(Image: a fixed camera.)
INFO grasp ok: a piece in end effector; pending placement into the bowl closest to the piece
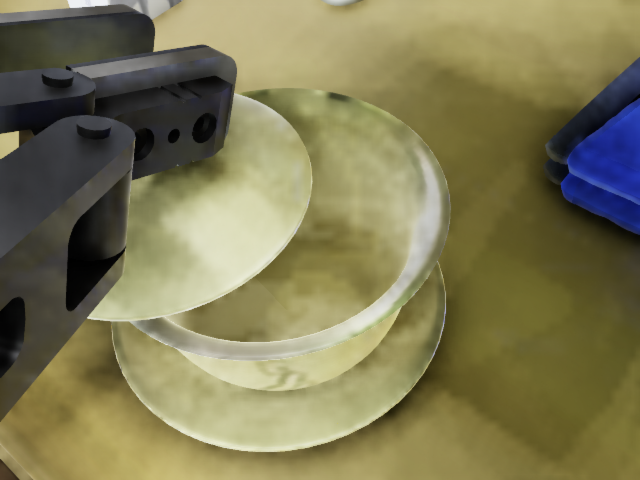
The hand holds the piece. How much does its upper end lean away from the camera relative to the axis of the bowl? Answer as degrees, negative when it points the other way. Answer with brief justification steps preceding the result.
Bottom at (157, 192)
10 mm back along its center line: (145, 162)
If it were straight, that would be at (147, 162)
The difference has a component of 0.7 px away from the camera
At about 2.96 px/mm, that's 0.7 / 2.96 = 0.2 mm
Its upper end leans asin(0.2 / 10) = 1° that way, so its bottom points towards the camera
Answer: 1
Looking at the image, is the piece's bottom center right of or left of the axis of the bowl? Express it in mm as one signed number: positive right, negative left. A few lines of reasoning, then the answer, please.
Bottom at (157, 192), bowl at (265, 202)
Gap along the axis ≈ 9.2 mm
Pushed straight in, it lands at (165, 217)
Its miss has a component of 100.7 px left
Scale that way ≈ 4.05 px/mm
Offset = 100.7 / 4.05 = 24.9 mm
Answer: -24.9
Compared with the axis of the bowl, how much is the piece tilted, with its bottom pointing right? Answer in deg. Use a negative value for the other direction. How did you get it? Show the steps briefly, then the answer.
Bottom at (157, 192)
10 mm back along its center line: (145, 162)
If it were straight, that would be at (147, 162)
The difference has a component of 1.6 px left
At about 4.43 px/mm, that's 1.6 / 4.43 = 0.4 mm
Its upper end leans asin(0.4 / 10) = 2° that way, so its bottom points right
Answer: 2
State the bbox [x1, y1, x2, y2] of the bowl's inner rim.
[97, 95, 433, 344]
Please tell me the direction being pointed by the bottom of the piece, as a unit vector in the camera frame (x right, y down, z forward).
[0.10, 0.65, 0.75]
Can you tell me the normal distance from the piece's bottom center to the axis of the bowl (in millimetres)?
25.0
